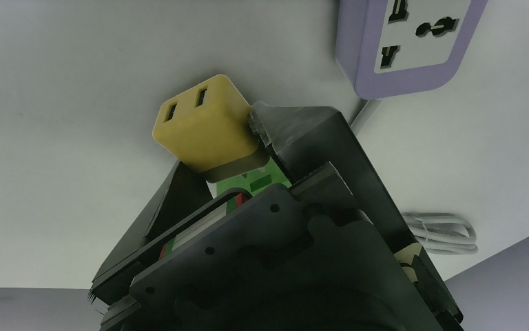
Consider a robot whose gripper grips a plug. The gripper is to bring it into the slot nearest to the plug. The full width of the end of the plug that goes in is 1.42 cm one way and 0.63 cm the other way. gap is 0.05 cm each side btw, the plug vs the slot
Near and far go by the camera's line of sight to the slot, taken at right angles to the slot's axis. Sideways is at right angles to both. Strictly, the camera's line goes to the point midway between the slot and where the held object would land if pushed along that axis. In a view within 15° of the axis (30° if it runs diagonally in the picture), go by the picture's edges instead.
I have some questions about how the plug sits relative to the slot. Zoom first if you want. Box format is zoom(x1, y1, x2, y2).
zoom(190, 120, 290, 220)
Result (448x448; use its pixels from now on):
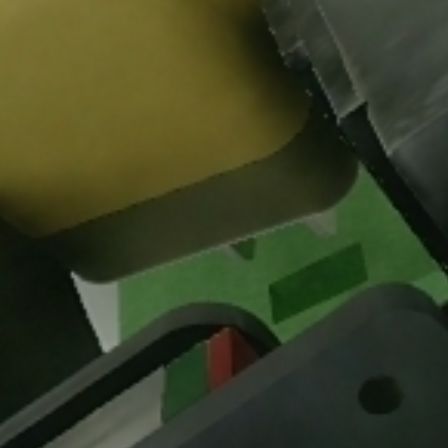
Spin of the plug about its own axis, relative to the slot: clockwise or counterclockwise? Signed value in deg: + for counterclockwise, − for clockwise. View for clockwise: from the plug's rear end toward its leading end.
-10
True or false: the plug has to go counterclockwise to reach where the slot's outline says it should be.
True.
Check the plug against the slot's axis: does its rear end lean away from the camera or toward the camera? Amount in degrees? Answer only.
1° toward
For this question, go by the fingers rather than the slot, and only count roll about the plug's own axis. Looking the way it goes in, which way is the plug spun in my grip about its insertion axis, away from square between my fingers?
Clockwise
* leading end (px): (291, 238)
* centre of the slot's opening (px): (316, 282)
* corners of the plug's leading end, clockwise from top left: (247, 237), (337, 207), (336, 239), (245, 268)
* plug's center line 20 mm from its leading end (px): (207, 155)
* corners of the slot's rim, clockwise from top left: (268, 284), (360, 240), (368, 280), (273, 325)
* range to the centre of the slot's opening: 18.1 cm
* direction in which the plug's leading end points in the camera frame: [0.49, 0.53, 0.69]
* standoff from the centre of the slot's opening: 8.8 mm
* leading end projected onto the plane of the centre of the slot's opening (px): (324, 271)
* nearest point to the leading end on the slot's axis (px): (283, 250)
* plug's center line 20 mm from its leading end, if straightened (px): (206, 154)
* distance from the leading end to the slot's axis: 1.9 mm
